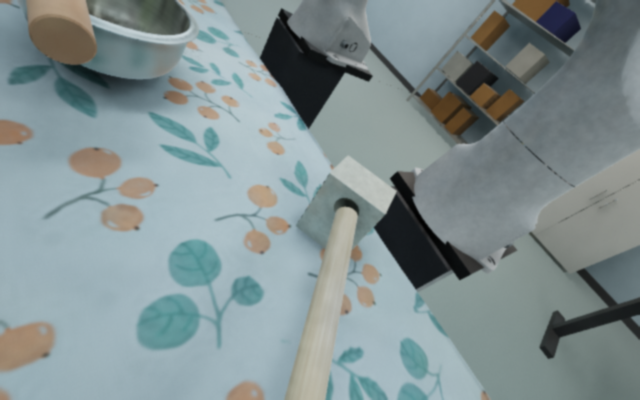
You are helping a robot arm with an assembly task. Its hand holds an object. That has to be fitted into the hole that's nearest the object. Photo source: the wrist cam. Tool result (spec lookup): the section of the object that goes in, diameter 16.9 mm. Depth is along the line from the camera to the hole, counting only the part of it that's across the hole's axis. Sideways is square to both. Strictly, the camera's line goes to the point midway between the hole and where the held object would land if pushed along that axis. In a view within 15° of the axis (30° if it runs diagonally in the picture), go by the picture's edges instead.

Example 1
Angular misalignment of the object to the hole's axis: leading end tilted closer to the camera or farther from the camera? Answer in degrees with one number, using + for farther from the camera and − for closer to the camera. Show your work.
Leading end at (346,214)
50 mm back along its center line: (334,266)
If it were straight, that would be at (318,254)
The difference has a component of 1.5 px farther from the camera
At about 1.13 px/mm, that's 1.5 / 1.13 = 1.3 mm
Its rear end leans asin(1.3 / 50) = 1° that way, so its leading end points closer to the camera
So: -1
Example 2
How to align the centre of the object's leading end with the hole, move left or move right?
Left
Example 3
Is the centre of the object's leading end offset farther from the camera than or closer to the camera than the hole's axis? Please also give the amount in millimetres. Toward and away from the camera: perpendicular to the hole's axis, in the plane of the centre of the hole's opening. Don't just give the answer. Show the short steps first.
Leading end at (346,214), hole at (346,210)
Gap along the axis ≈ 13.8 mm
Pushed straight in, it lands at (352,206)
Its miss has a component of 6.4 px closer to the camera
Scale that way ≈ 1.01 px/mm
Offset = 6.4 / 1.01 = 6.3 mm
So: 6.3 mm closer
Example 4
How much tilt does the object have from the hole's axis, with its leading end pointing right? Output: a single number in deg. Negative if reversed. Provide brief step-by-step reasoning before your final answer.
Leading end at (346,214)
50 mm back along its center line: (334,266)
If it were straight, that would be at (318,254)
The difference has a component of 20.0 px right
At about 1.63 px/mm, that's 20.0 / 1.63 = 12.3 mm
Its rear end leans asin(12.3 / 50) = 14° that way, so its leading end points left
So: -14
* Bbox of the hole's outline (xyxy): [333, 197, 359, 221]
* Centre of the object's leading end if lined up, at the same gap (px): (340,218)
